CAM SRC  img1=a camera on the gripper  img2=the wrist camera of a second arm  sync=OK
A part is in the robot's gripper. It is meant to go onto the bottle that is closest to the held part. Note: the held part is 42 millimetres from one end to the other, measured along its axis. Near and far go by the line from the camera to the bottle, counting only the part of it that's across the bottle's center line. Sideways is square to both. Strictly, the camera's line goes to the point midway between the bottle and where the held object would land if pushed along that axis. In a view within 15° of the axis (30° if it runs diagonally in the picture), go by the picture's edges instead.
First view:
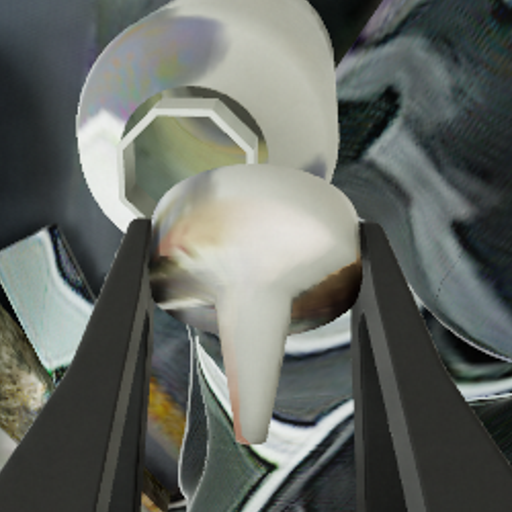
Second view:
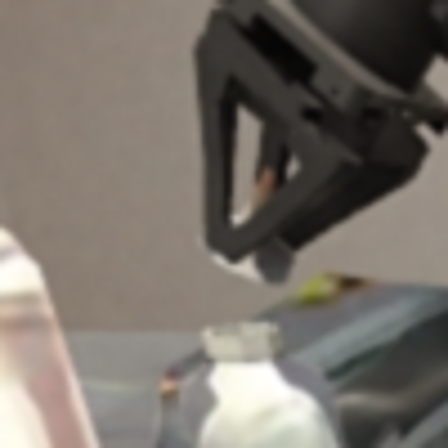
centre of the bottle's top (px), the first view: (184, 176)
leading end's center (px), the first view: (255, 227)
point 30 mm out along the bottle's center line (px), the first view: (157, 232)
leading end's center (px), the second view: (243, 263)
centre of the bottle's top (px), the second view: (240, 329)
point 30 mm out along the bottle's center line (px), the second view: (221, 255)
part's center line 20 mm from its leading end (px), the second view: (256, 219)
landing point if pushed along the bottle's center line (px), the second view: (258, 322)
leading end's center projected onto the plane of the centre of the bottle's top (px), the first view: (264, 181)
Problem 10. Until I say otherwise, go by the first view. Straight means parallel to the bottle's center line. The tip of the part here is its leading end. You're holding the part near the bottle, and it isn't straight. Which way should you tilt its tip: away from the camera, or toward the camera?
away
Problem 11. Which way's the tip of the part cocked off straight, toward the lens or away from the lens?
Toward
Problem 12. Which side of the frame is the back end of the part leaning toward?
Right
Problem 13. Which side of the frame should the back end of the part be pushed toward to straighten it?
Left
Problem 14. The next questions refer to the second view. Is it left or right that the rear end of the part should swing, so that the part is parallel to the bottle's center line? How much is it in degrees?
29° left
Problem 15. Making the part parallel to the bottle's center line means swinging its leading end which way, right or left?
right
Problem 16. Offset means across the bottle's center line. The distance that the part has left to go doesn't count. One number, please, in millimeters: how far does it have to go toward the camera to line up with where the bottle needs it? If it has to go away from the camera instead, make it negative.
+15 mm
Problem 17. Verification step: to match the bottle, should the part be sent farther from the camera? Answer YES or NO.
NO
